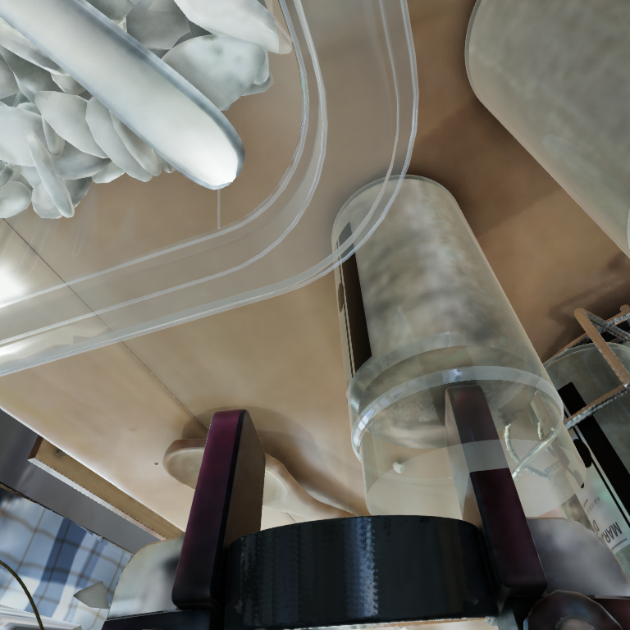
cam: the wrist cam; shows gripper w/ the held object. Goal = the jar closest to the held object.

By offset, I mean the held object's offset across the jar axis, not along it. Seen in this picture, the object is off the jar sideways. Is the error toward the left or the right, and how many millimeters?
Toward the left, 23.0 mm

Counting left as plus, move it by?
-23.0 mm

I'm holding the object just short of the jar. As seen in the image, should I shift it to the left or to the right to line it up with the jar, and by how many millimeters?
To the right, 23.0 mm

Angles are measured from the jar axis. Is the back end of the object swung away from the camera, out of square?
Yes

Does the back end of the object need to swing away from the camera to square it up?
No

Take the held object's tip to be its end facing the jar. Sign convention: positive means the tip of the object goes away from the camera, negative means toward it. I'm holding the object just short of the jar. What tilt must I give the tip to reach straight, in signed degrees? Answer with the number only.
10
